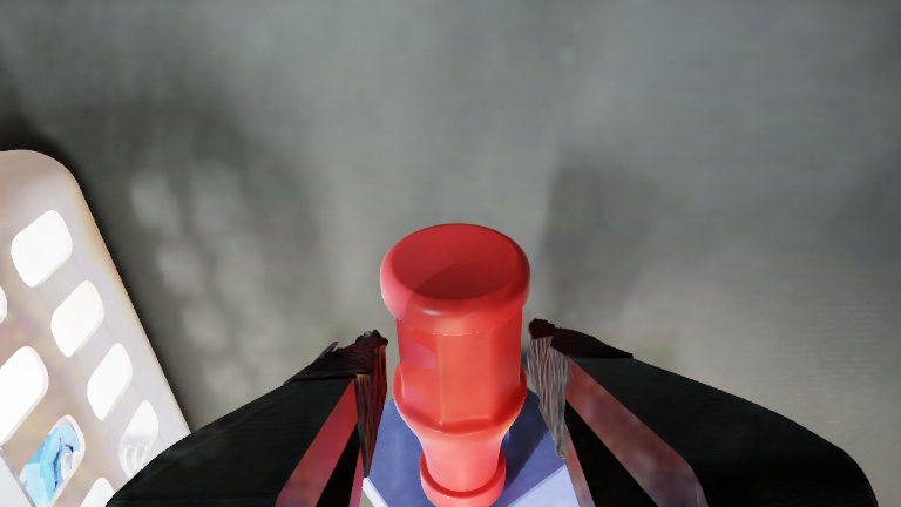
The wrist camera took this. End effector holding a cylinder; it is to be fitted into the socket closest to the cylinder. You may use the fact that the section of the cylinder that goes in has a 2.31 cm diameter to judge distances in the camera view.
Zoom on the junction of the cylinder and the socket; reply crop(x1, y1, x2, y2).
crop(230, 97, 640, 507)
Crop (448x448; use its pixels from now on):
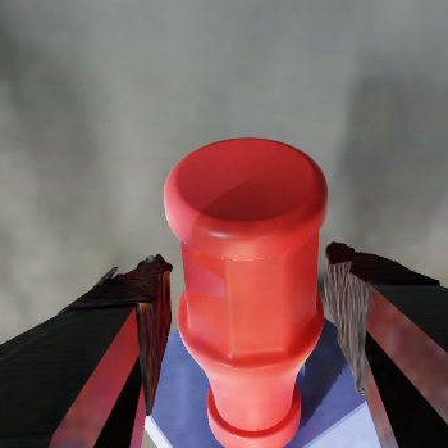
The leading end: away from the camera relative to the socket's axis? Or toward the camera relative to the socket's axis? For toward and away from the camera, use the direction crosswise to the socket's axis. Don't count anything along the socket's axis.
toward
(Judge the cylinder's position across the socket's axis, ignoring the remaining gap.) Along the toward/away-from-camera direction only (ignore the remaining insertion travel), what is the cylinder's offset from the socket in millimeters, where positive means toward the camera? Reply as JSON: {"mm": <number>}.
{"mm": 18.3}
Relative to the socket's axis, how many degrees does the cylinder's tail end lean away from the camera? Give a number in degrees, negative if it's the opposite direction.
-13
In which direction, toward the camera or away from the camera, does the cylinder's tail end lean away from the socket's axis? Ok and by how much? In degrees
toward, 13°
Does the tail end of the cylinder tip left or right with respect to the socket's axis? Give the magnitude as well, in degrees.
right, 12°
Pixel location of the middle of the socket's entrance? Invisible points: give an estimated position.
[256, 378]
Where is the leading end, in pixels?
[254, 417]
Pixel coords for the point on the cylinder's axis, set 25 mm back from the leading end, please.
[251, 351]
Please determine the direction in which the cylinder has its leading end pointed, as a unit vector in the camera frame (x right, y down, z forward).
[0.03, 0.81, 0.59]
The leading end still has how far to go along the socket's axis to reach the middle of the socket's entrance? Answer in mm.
4.6 mm
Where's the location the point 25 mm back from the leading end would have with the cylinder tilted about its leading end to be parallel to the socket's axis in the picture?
[224, 342]
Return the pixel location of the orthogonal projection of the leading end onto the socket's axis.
[251, 366]
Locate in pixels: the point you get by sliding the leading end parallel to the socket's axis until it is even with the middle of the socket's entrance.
[259, 430]
